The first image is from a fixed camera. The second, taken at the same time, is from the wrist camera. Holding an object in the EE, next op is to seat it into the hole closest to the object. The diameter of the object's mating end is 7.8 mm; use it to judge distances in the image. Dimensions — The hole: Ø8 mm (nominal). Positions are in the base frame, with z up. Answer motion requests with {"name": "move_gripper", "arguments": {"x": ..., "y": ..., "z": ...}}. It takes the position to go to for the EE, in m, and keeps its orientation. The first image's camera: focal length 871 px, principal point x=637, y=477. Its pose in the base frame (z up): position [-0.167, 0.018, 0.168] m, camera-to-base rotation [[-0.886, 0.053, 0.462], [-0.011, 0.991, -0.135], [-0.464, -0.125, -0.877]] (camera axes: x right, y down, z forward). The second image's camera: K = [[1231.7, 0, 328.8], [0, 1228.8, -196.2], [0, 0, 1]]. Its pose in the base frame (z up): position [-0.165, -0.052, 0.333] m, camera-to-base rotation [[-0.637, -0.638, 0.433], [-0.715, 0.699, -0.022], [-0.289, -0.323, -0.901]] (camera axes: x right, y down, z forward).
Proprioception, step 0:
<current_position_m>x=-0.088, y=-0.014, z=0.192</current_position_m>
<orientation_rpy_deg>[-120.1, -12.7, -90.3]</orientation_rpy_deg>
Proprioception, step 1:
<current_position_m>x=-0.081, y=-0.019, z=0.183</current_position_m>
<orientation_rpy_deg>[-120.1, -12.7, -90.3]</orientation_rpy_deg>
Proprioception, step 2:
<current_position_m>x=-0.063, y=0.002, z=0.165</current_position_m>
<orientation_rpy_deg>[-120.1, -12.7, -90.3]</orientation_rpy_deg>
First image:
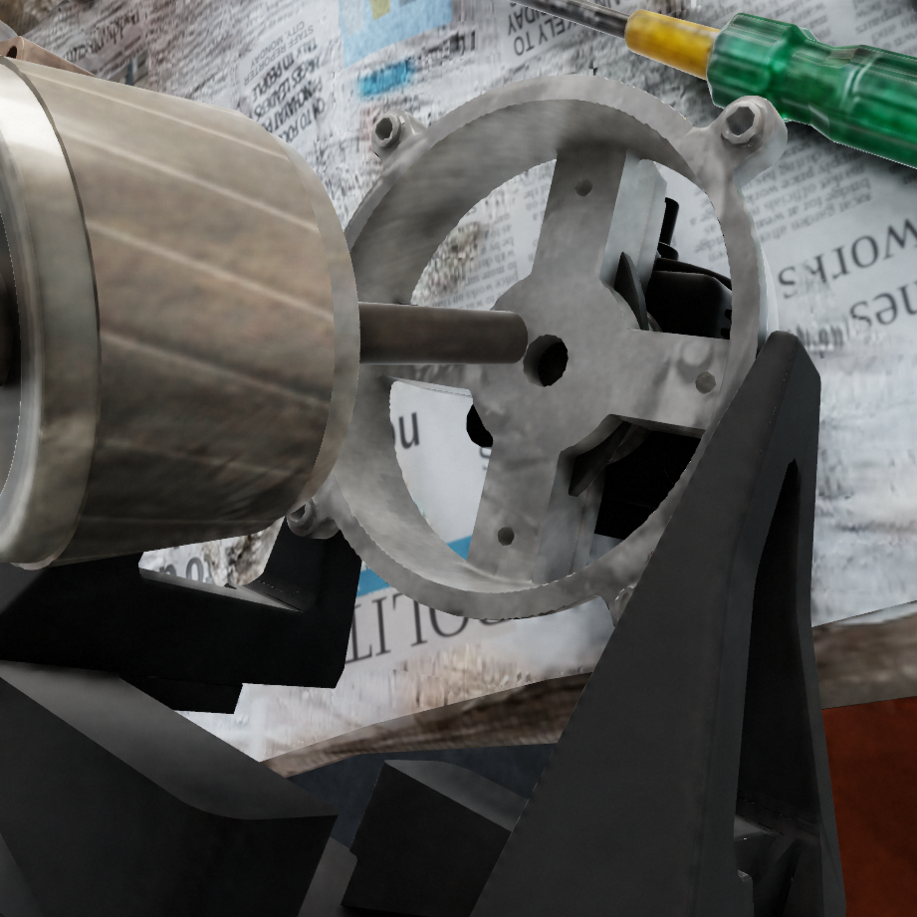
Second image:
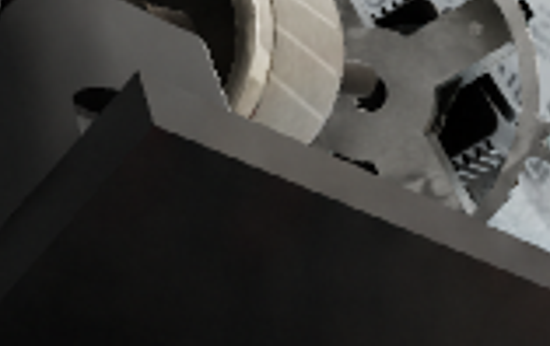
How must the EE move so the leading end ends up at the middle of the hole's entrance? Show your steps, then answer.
Now at x=-0.063, y=0.002, z=0.165
Move by x=-0.001, y=0.002, z=-0.008
x: -0.063 - 0.001 = -0.064
y: 0.002 + 0.002 = 0.004
z: 0.165 - 0.008 = 0.157
Answer: {"name": "move_gripper", "arguments": {"x": -0.064, "y": 0.004, "z": 0.157}}
